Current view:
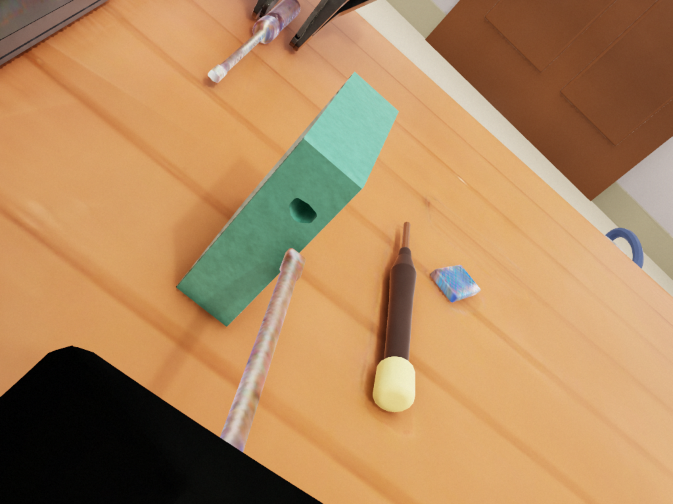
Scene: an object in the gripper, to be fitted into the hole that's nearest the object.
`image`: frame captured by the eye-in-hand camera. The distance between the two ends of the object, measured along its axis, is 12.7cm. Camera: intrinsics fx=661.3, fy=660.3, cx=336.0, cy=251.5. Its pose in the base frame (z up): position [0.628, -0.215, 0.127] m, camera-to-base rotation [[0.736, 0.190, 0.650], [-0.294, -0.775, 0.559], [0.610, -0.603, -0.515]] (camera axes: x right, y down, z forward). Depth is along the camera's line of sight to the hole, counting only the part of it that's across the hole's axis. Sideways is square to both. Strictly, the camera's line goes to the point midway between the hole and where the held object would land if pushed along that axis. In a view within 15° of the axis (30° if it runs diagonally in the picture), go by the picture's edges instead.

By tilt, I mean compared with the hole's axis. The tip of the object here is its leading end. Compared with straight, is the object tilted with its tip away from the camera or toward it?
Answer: It's tilted with its tip away from the camera.
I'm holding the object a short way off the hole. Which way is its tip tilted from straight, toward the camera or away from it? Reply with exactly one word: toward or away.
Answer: away
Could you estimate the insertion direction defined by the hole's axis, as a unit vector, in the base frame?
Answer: [0.62, 0.79, 0.00]
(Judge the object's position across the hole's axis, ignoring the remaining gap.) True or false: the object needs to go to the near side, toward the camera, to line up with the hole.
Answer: True
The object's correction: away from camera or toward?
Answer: Toward the camera.
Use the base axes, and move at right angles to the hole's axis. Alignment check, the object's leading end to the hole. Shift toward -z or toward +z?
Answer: +z
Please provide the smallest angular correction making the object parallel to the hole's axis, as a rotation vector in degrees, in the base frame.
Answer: [7, -6, -3]
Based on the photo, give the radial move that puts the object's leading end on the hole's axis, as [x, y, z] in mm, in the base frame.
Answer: [-4.6, 3.7, 8.5]
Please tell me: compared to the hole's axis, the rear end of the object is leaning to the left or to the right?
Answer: right
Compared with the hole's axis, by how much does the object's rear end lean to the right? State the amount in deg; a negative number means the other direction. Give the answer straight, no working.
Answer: +4
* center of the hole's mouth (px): [301, 212]
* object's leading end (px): [295, 255]
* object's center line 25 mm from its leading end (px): [279, 305]
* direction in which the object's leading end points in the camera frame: [0.09, -0.42, 0.90]
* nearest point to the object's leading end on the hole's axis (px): [297, 219]
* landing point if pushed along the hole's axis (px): [299, 248]
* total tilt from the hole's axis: 10°
